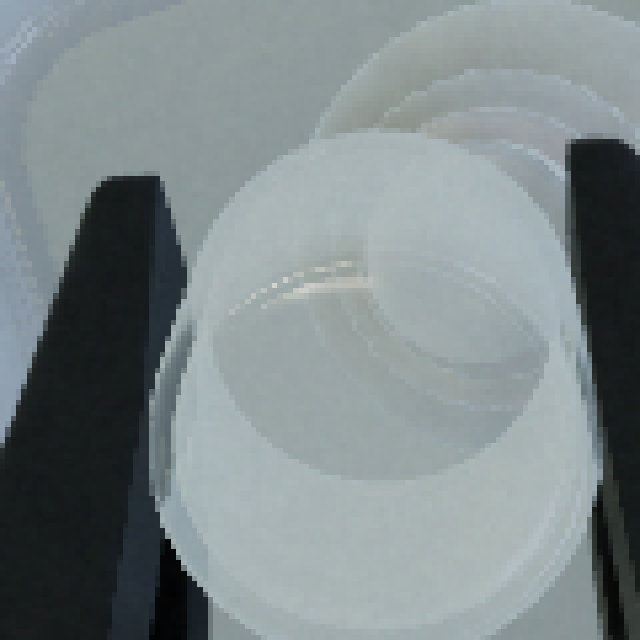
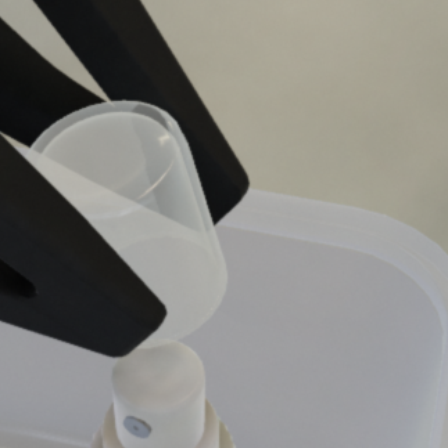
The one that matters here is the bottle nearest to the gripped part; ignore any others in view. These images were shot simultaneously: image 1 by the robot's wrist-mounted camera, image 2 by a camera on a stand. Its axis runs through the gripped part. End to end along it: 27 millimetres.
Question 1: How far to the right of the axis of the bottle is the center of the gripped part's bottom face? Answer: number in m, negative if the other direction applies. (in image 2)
-0.0001

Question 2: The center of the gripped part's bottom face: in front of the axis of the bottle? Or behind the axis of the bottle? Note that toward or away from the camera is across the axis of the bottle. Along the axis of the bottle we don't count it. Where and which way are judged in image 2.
behind

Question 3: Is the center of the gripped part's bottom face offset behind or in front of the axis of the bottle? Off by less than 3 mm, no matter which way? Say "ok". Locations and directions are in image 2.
behind

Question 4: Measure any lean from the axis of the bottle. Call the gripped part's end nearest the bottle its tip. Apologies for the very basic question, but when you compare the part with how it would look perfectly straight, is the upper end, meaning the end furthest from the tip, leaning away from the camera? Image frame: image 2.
Yes

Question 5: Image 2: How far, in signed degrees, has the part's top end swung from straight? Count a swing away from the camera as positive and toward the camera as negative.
+2°

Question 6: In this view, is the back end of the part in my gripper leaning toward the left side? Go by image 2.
Yes

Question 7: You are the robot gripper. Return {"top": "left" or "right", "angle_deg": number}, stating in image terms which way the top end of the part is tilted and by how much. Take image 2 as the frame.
{"top": "left", "angle_deg": 12}

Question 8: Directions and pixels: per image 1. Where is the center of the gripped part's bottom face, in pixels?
(381, 317)

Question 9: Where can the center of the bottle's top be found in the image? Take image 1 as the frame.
(475, 252)

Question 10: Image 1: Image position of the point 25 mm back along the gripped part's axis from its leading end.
(375, 450)

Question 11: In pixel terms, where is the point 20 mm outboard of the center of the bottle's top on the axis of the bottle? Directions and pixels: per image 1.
(444, 267)

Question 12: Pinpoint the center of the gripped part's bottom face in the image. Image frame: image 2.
(153, 290)

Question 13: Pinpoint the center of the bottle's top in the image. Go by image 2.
(157, 372)

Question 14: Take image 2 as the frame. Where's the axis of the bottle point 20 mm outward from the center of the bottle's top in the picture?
(153, 283)

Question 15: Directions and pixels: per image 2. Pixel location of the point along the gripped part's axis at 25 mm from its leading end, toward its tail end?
(104, 163)

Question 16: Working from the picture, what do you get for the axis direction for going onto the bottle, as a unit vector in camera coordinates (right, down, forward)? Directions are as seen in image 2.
[-0.03, 0.65, 0.76]

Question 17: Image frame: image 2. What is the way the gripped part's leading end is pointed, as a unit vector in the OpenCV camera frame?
[0.18, 0.64, 0.74]

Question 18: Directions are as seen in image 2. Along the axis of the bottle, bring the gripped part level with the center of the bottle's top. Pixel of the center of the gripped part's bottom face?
(155, 343)

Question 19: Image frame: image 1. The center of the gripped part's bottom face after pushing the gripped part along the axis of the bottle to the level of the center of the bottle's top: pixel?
(405, 304)

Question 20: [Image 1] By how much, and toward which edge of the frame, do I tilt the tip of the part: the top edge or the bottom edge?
11° toward the bottom edge

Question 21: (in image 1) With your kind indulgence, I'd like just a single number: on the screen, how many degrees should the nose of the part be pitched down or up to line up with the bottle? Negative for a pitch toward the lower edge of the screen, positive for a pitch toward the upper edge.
-11°
